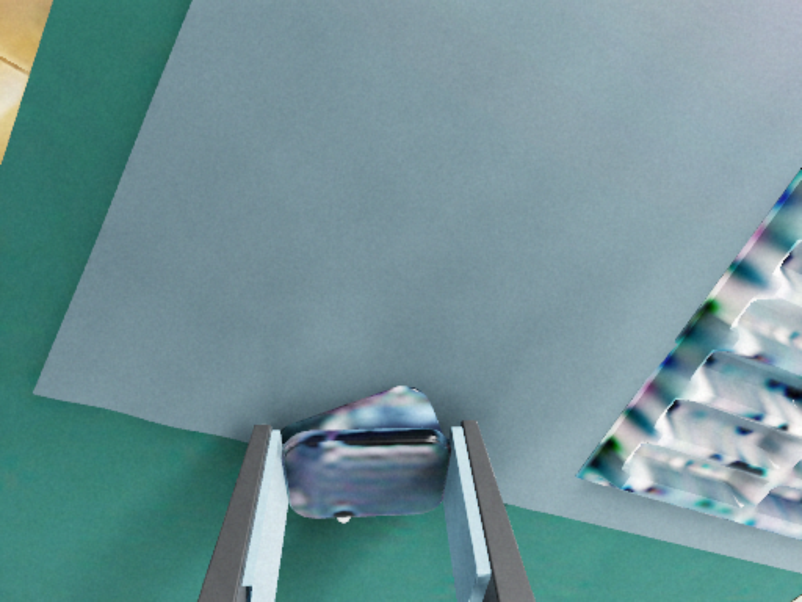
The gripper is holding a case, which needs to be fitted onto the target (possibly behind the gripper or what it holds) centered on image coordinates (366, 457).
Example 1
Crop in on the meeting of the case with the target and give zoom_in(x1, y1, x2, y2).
zoom_in(140, 242, 500, 602)
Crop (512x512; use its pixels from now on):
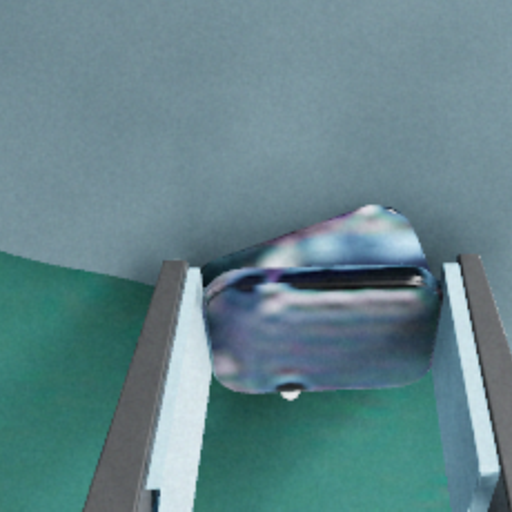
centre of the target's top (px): (323,306)
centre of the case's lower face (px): (323,322)
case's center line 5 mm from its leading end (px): (324,344)
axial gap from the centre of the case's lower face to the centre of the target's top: 4.1 mm
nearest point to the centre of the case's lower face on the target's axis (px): (323,321)
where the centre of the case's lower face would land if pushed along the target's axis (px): (323,307)
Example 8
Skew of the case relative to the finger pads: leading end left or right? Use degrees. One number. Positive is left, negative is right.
0
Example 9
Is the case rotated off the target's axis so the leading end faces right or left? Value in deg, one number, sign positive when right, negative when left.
1
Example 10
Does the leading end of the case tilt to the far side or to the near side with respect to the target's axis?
near side
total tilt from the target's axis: 10 degrees
